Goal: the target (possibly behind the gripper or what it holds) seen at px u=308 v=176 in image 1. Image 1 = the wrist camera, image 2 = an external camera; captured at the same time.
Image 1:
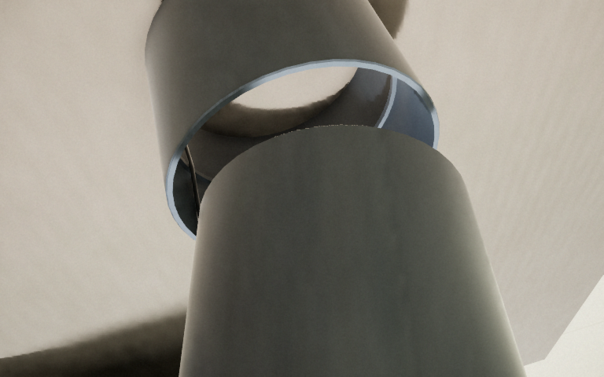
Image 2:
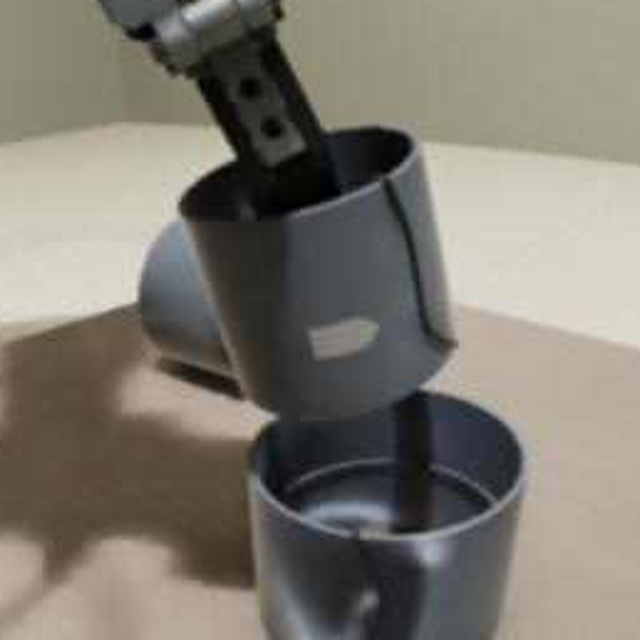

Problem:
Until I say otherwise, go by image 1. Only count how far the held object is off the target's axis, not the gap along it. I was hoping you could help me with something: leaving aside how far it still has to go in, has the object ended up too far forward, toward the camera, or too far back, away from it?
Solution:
forward
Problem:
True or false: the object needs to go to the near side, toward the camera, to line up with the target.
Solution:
False
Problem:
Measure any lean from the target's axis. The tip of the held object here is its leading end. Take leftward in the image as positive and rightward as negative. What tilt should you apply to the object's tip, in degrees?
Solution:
13°
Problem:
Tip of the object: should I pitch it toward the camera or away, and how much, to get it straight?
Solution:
Toward, 7°
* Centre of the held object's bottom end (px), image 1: (334, 223)
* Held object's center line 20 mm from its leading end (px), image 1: (340, 287)
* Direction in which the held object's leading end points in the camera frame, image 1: [-0.03, -0.73, 0.68]
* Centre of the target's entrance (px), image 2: (388, 450)
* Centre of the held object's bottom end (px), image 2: (348, 352)
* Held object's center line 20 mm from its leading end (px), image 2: (334, 296)
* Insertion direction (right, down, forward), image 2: [0.07, 0.95, 0.29]
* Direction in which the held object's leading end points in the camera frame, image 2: [0.29, 0.88, 0.38]
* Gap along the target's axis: 30 mm
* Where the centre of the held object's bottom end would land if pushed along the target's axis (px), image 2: (349, 435)
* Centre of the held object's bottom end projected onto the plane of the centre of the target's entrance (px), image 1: (302, 144)
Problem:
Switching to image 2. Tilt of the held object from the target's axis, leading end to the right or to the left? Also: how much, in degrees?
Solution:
12° right
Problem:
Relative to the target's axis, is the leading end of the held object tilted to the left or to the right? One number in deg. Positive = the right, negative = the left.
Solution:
12
